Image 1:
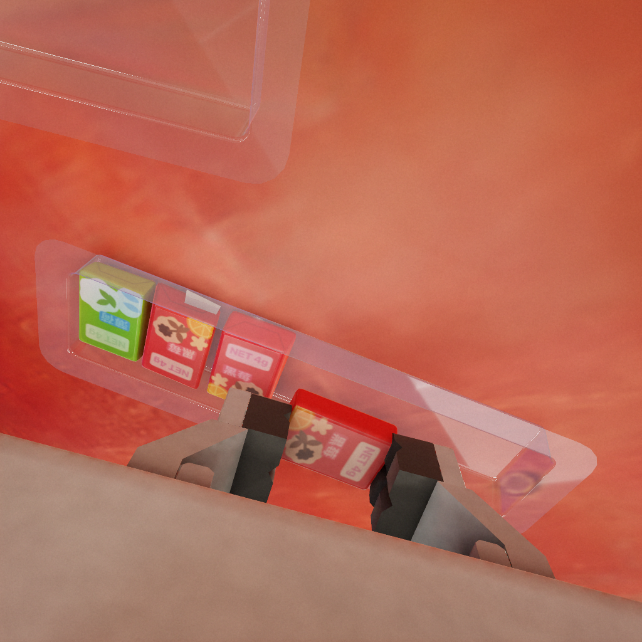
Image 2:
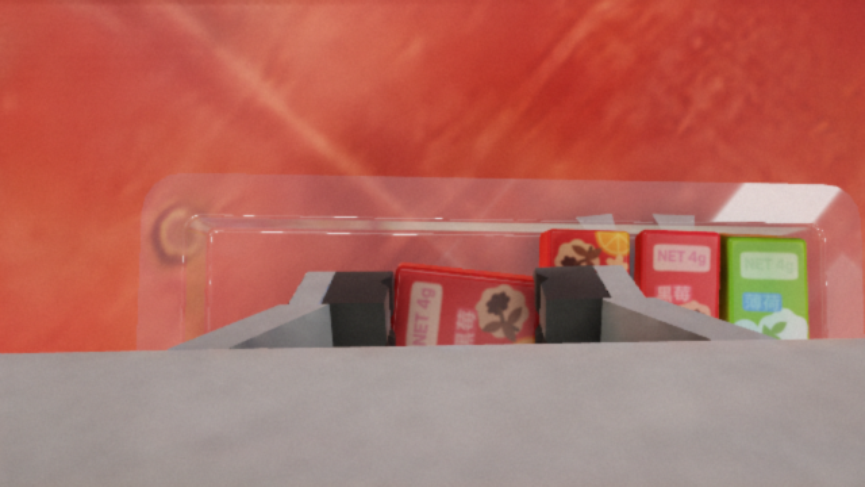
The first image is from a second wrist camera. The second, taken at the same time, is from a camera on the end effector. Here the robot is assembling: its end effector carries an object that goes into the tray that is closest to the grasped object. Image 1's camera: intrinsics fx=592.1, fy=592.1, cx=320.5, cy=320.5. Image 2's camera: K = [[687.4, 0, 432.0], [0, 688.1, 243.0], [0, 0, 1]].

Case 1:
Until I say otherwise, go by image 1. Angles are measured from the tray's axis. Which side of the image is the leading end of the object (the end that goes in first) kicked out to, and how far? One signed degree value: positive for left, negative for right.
6°
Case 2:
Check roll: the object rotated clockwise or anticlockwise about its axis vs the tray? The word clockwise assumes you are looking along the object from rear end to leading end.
Clockwise
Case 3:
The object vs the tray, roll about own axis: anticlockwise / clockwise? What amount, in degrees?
Clockwise, 5 degrees
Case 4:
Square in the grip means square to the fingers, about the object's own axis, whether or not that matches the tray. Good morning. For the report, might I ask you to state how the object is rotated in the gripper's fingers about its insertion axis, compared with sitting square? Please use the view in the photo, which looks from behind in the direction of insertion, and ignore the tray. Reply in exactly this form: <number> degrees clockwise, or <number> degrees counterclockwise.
7 degrees clockwise
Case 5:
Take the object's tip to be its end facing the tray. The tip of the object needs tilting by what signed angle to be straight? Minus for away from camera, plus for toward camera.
+11°
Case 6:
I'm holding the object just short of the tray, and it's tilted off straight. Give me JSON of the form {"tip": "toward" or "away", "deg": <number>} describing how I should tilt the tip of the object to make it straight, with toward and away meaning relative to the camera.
{"tip": "toward", "deg": 11}
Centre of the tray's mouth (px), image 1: x=299, y=404
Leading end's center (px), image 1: x=334, y=429
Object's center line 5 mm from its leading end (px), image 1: x=333, y=444
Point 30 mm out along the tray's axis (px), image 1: x=262, y=508
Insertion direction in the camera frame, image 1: [0.23, -0.62, 0.75]
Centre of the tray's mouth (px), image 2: x=512, y=298
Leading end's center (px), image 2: x=464, y=313
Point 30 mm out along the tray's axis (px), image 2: x=549, y=302
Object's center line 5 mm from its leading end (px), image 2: x=464, y=320
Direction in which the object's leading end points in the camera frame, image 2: [0.03, -0.13, 0.99]
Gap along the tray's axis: 5.8 mm
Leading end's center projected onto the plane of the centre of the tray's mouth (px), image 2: x=461, y=312
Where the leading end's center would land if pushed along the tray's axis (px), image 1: x=339, y=411
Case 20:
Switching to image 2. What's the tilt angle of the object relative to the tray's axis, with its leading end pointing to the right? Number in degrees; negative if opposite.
5
